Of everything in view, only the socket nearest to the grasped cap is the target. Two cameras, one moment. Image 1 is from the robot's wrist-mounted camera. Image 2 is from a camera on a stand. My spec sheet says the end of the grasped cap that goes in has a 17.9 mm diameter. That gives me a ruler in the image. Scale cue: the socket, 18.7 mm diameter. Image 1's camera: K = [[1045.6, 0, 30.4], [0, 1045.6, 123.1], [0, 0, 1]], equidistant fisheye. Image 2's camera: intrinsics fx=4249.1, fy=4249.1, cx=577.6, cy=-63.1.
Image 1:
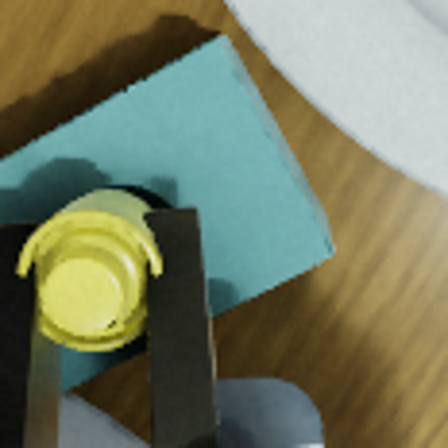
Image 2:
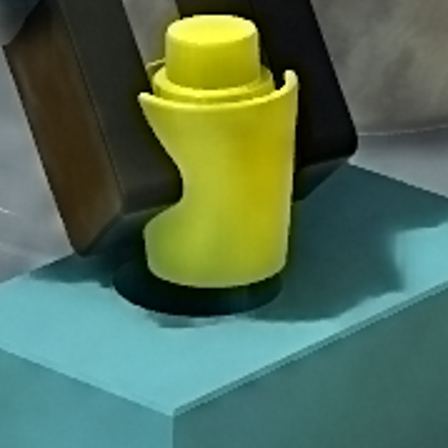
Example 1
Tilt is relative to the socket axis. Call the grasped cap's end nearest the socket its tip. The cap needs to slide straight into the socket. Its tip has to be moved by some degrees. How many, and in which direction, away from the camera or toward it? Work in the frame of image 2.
2 degrees, away from the camera.
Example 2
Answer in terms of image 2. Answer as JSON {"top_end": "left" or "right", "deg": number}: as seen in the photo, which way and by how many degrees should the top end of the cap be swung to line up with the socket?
{"top_end": "right", "deg": 3}
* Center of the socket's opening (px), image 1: (124, 247)
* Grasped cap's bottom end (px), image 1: (110, 241)
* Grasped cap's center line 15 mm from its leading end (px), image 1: (96, 269)
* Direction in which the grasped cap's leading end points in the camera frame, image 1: [0.20, -0.14, 0.97]
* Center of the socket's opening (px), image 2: (197, 282)
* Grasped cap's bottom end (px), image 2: (217, 262)
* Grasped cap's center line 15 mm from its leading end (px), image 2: (214, 134)
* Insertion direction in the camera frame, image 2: [-0.06, 0.94, 0.32]
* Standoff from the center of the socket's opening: 2.8 mm
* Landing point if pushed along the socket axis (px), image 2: (216, 285)
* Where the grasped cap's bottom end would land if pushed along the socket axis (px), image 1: (113, 237)
